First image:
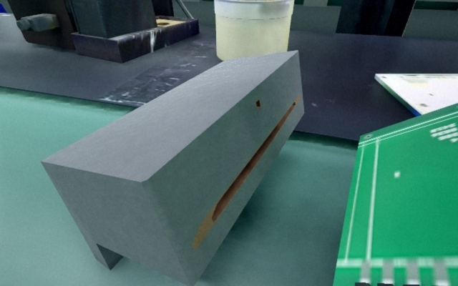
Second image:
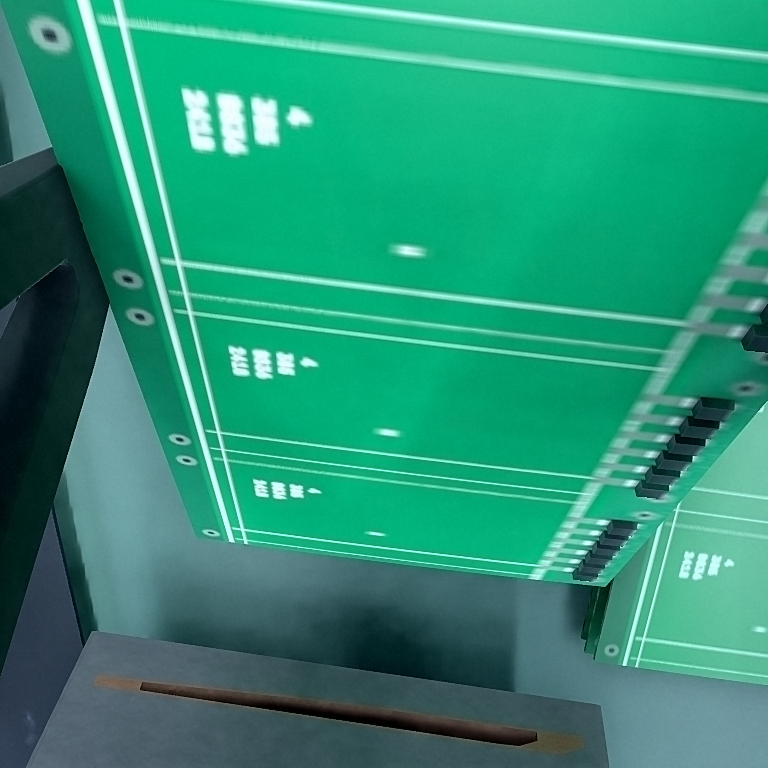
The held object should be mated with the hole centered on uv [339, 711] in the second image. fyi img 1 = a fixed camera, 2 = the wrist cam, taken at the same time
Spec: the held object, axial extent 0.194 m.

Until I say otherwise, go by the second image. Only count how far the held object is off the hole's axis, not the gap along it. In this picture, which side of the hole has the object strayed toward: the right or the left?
It has strayed toward the right.
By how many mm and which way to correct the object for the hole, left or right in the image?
7.7 mm left
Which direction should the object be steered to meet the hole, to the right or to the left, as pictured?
It should be steered to the left.
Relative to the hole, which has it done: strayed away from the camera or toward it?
away
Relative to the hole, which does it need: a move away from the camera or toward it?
toward
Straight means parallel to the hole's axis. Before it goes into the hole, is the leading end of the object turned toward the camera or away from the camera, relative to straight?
away
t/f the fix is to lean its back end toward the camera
false
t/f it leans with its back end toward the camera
true
